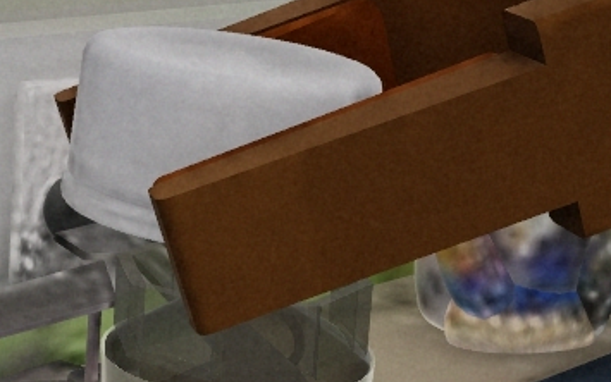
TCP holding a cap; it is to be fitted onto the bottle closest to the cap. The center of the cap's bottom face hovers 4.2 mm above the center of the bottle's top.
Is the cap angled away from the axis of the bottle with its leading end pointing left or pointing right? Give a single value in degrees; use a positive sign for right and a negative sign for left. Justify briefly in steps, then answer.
Leading end at (213,211)
10 mm back along its center line: (226,113)
If it were straight, that would be at (219,112)
The difference has a component of 7.7 px right
At about 10.24 px/mm, that's 7.7 / 10.24 = 0.8 mm
Its top leans asin(0.8 / 10) = 5° that way, so its leading end points left
Final answer: -5
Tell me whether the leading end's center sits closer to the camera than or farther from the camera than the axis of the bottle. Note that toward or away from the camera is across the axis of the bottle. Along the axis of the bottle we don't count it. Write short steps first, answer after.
Leading end at (213,211), bottle at (243,268)
Gap along the axis ≈ 4.2 mm
Pushed straight on, it lands at (210,252)
Its miss has a component of 14.1 px farther from the camera
Scale that way ≈ 2.89 px/mm
Offset = 14.1 / 2.89 = 4.9 mm
Final answer: Farther
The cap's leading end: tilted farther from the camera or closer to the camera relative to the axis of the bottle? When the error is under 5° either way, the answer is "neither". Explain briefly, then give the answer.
Leading end at (213,211)
10 mm back along its center line: (226,113)
If it were straight, that would be at (219,112)
The difference has a component of 0.2 px farther from the camera
At about 2.06 px/mm, that's 0.2 / 2.06 = 0.1 mm
Its top leans asin(0.1 / 10) = 1° that way, so its leading end points closer to the camera
Final answer: neither
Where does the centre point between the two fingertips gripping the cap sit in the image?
(128,199)
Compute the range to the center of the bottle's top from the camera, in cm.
16.9 cm
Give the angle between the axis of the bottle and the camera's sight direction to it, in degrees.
73
